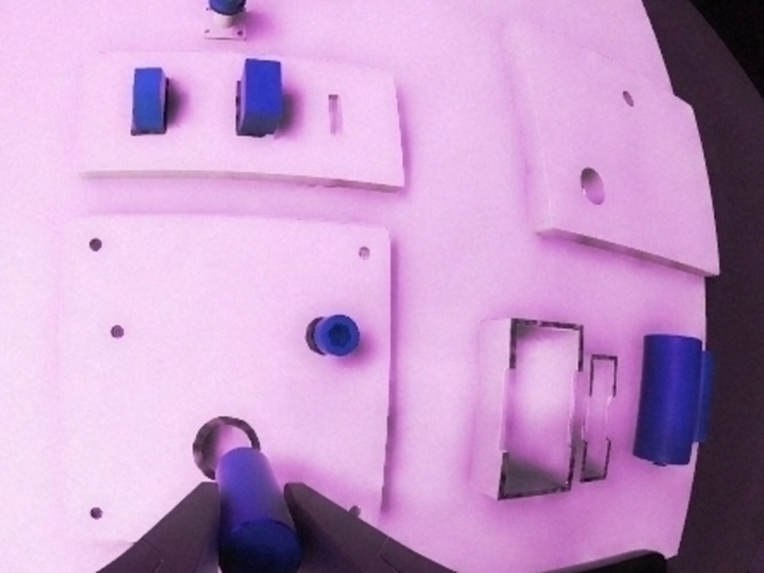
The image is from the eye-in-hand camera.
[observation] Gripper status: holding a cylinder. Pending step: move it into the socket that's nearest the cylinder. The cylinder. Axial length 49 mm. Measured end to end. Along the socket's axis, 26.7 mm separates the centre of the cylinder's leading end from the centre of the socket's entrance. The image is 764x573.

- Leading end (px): [243, 473]
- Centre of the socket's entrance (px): [226, 450]
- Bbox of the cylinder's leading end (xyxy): [215, 446, 271, 499]
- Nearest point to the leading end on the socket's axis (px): [234, 470]
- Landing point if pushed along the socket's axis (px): [235, 452]
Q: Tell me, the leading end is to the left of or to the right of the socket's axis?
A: Right
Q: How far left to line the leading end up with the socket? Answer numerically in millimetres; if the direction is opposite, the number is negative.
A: 2.7
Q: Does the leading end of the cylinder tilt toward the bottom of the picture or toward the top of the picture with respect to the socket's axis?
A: Up
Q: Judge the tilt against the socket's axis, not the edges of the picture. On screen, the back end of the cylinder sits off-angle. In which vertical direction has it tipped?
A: Down
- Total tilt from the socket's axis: 4 degrees
